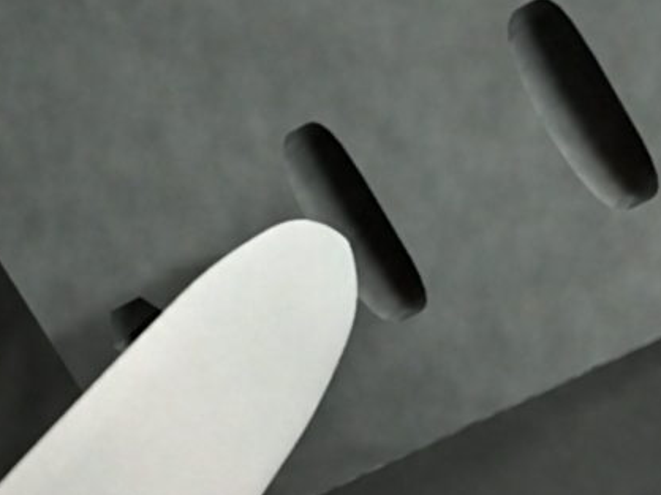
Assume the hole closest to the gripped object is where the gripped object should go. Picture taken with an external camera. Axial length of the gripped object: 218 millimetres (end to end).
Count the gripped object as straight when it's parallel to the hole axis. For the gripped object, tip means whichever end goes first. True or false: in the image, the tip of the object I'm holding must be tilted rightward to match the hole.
True

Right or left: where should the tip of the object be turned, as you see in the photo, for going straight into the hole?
right

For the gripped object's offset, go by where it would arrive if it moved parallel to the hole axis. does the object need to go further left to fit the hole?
yes

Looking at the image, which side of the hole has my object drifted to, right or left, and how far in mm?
Right, 5 mm

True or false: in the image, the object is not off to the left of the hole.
True

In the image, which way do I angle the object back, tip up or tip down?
Tip down

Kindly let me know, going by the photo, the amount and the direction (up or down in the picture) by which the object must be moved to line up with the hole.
Down, 4 mm

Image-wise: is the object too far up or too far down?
Too far up

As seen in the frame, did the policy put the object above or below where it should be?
Above
